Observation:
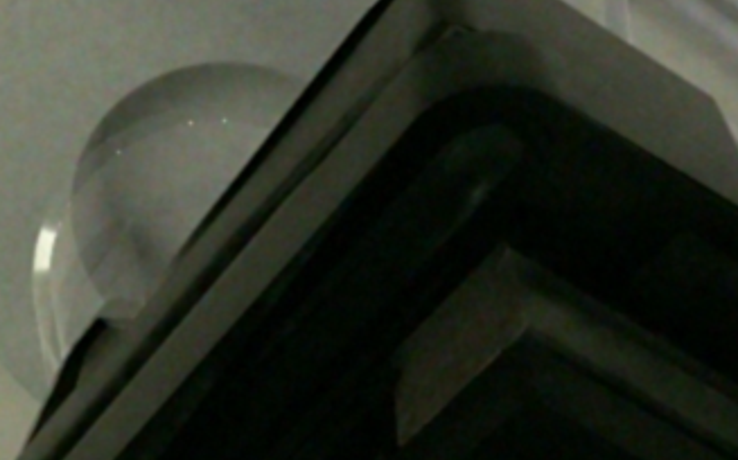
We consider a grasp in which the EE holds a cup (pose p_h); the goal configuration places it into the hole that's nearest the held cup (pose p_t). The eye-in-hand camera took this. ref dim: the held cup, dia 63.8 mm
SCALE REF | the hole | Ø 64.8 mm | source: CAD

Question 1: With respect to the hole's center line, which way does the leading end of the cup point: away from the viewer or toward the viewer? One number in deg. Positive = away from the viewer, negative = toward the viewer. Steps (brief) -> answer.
Leading end at (213, 275)
10 mm back along its center line: (219, 300)
If it were straight, that would be at (205, 301)
The difference has a component of 4.2 px toward the viewer
At about 5.25 px/mm, that's 4.2 / 5.25 = 0.8 mm
Its back end leans asin(0.8 / 10) = 5° that way, so its leading end points away from the viewer
Answer: 5
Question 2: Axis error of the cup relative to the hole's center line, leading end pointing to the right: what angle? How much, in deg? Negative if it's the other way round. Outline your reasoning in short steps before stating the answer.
Leading end at (213, 275)
10 mm back along its center line: (219, 300)
If it were straight, that would be at (205, 301)
The difference has a component of 12.6 px to the right
At about 5.85 px/mm, that's 12.6 / 5.85 = 2.2 mm
Its back end leans asin(2.2 / 10) = 13° that way, so its leading end points to the left
Answer: -13
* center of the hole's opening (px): (232, 219)
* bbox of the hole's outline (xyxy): [70, 62, 397, 367]
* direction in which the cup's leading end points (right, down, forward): [-0.12, -0.25, 0.96]
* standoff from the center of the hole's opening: 24.5 mm
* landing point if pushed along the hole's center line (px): (230, 219)
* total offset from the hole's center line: 0.4 mm
